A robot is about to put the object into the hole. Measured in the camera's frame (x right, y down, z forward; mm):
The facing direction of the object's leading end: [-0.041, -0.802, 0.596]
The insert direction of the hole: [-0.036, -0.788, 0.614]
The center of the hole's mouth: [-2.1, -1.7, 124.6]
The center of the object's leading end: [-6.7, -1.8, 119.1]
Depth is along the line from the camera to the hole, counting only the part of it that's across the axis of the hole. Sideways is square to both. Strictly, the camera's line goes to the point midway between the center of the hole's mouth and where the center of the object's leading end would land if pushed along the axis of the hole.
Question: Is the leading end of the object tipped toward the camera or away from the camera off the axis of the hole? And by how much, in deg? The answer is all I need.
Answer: 1° toward

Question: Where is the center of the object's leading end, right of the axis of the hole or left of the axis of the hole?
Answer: Left

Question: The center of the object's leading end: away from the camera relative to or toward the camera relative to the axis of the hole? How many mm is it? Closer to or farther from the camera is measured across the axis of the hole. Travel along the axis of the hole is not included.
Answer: 4.4 mm toward
